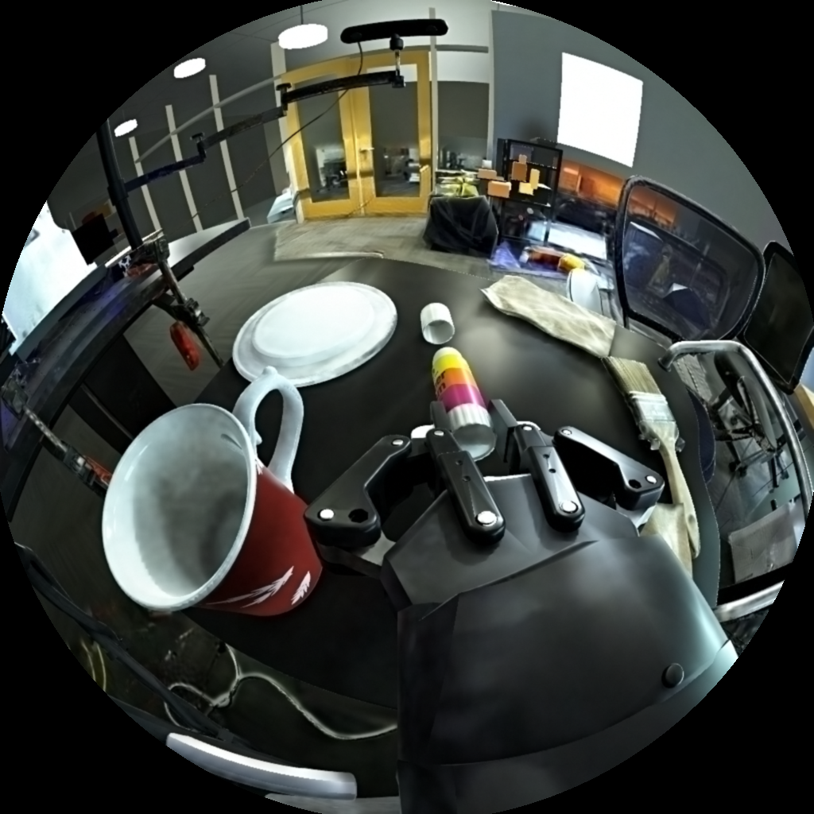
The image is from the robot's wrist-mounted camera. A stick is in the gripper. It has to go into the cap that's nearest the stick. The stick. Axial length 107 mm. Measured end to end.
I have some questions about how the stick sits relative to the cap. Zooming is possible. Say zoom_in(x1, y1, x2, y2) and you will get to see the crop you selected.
zoom_in(350, 270, 550, 470)
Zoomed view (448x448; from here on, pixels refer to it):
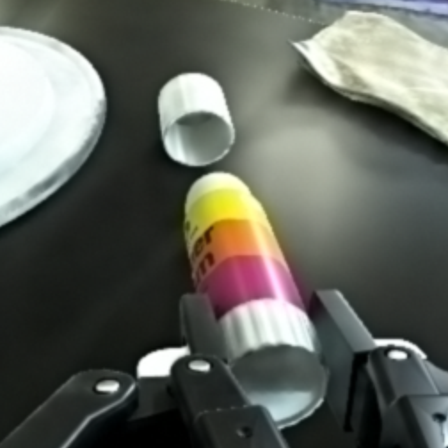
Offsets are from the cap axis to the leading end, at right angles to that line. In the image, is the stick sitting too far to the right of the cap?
Yes
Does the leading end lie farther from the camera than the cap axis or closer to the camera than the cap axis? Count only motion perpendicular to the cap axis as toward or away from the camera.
Farther
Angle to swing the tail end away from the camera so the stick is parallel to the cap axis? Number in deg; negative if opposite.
17
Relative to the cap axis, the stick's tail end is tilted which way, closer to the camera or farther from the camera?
Closer
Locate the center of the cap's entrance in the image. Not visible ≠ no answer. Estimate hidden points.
(198, 138)
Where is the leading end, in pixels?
(217, 200)
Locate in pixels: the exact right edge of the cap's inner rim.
(231, 132)
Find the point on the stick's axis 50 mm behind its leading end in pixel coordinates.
(238, 268)
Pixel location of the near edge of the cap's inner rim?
(193, 111)
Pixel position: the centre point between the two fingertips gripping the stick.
(258, 326)
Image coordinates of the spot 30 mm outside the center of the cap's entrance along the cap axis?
(208, 184)
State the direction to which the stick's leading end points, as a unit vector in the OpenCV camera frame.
[-0.02, -0.57, 0.82]
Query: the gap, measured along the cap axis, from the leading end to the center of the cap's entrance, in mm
36 mm
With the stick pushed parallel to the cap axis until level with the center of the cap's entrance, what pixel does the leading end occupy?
(205, 143)
